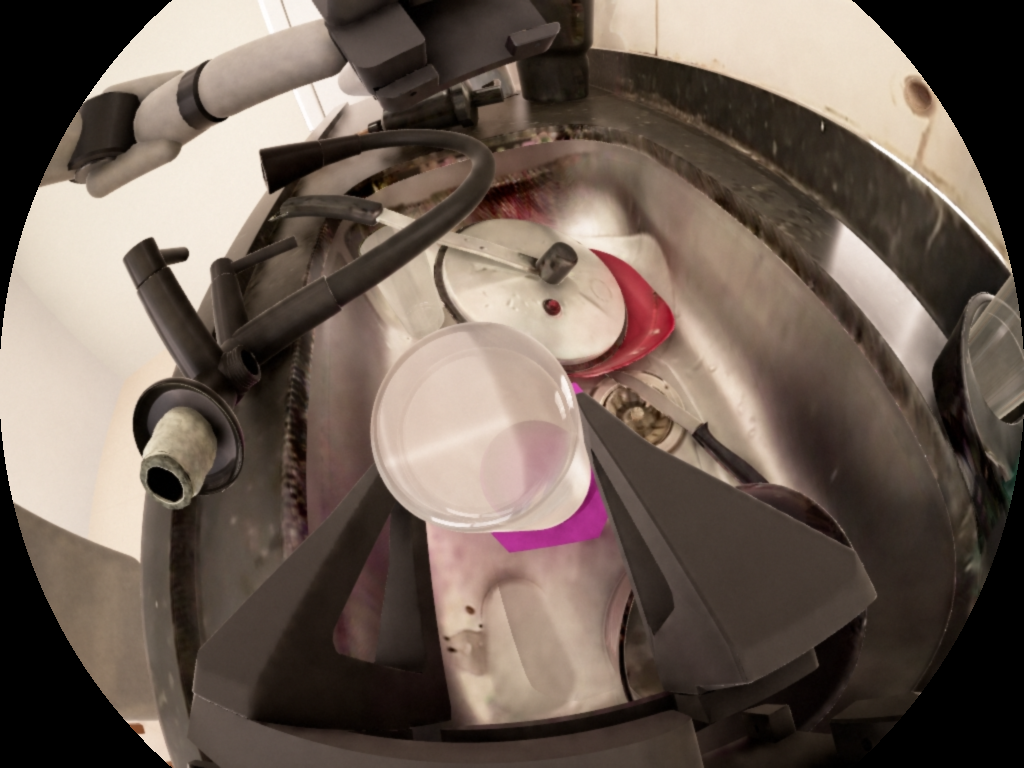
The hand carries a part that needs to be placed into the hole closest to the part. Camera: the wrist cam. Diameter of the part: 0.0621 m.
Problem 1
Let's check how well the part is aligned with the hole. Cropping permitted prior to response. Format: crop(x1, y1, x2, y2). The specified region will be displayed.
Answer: crop(330, 338, 760, 768)
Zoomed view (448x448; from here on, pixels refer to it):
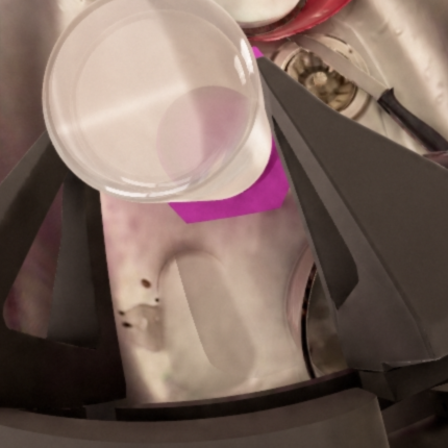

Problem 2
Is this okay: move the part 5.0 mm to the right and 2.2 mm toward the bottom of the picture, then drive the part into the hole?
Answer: No. Tilt the part's tail end 5 degrees to the right and 17 degrees toward the bottom of the picture, pivoting on its leading end. Then make that move, and guide it straight in.

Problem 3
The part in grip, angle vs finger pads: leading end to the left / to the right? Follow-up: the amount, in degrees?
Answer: 1 degree left

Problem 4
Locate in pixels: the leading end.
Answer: (211, 140)

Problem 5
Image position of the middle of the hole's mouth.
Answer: (220, 140)

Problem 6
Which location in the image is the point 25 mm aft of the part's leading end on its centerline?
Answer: (207, 137)

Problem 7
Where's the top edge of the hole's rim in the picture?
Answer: (221, 79)

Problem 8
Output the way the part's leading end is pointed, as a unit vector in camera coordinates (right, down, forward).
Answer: [0.14, 0.31, 0.94]

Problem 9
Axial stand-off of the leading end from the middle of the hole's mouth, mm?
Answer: Unclear from nearly end-on: about 0 to 16 mm. A side view would settle it.
